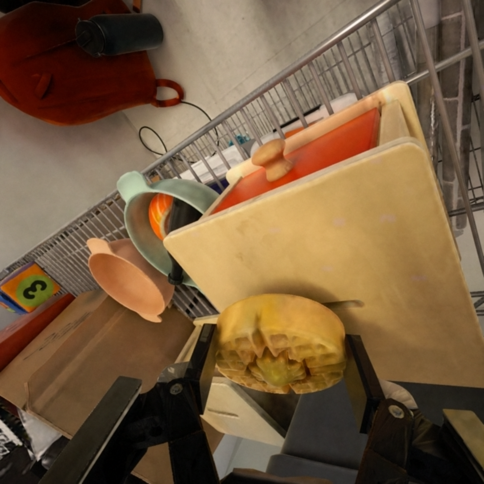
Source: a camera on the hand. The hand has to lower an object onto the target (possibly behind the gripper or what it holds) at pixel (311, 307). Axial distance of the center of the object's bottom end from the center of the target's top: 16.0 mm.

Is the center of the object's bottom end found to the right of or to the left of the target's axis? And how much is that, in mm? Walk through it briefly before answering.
Leading end at (278, 330), target at (311, 307)
Gap along the axis ≈ 16.0 mm
Pushed straight on, it lands at (285, 309)
Its miss has a component of 24.5 px to the left
Scale that way ≈ 1.68 px/mm
Offset = 24.5 / 1.68 = 14.6 mm
Final answer: Left, 14.6 mm
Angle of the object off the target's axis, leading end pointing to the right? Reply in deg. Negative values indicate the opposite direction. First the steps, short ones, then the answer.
Leading end at (278, 330)
30 mm back along its center line: (277, 382)
If it were straight, that would be at (262, 379)
The difference has a component of 15.5 px to the right
At about 2.02 px/mm, that's 15.5 / 2.02 = 7.7 mm
Its back end leans asin(7.7 / 30) = 15° that way, so its leading end points to the left
Final answer: -15
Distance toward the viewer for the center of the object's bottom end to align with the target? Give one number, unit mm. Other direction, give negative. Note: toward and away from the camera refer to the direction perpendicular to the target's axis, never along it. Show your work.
Leading end at (278, 330), target at (311, 307)
Gap along the axis ≈ 16.0 mm
Pushed straight on, it lands at (285, 309)
Its miss has a component of 9.9 px away from the viewer
Scale that way ≈ 0.98 px/mm
Offset = 9.9 / 0.98 = 10.1 mm
Final answer: +10.1
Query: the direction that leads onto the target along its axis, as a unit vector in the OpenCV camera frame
[0.37, -0.61, 0.70]
